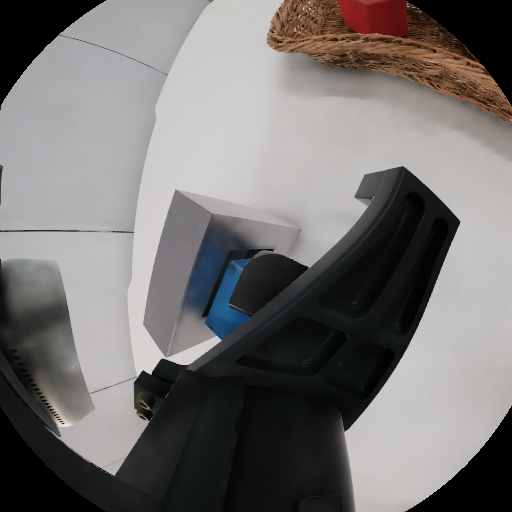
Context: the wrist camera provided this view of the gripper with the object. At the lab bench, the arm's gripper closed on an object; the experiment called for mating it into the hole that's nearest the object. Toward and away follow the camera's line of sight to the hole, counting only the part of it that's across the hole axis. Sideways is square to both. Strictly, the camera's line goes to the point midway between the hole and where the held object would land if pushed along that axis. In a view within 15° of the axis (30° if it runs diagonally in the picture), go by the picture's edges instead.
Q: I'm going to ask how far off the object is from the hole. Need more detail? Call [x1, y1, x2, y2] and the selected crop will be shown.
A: [130, 200, 290, 360]
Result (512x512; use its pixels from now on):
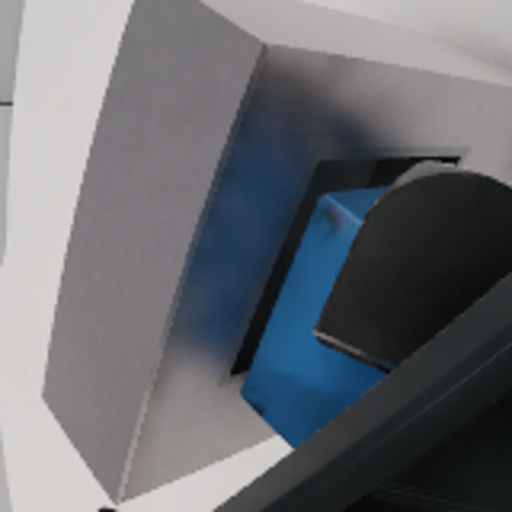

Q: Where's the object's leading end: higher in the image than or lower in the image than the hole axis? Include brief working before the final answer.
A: Leading end at [353, 281], hole at [352, 260]
Gap along the axis ≈ 1.5 mm
Pushed straight in, it lands at [348, 277]
Its miss has a component of 15.2 px down in the image
Scale that way ≈ 4.61 px/mm
Offset = 15.2 / 4.61 = 3.3 mm
=> Lower

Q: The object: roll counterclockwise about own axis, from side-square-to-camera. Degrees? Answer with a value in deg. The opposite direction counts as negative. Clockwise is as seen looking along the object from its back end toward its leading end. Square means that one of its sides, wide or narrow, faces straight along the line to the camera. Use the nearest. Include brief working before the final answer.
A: Across its leading end, its midline runs from [315, 364] to [398, 183]
Square to the camera, that would run from [281, 367] to [424, 194]
So it's rolled about 32° counterclockwise
=> 32

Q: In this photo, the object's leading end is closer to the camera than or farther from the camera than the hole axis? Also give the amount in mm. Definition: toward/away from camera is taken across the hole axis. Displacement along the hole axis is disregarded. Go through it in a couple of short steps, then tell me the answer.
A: Leading end at [353, 281], hole at [352, 260]
Gap along the axis ≈ 1.5 mm
Pushed straight in, it lands at [348, 277]
Its miss has a component of 7.8 px farther from the camera
Scale that way ≈ 2.0 px/mm
Offset = 7.8 / 2.0 = 3.9 mm
=> Farther, 3.9 mm

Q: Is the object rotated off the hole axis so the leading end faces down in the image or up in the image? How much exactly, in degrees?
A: Down, 1 degree
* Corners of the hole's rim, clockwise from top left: [317, 159], [462, 155], [375, 324], [228, 377]
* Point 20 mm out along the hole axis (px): [421, 317]
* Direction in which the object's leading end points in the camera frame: [-0.73, -0.51, 0.46]
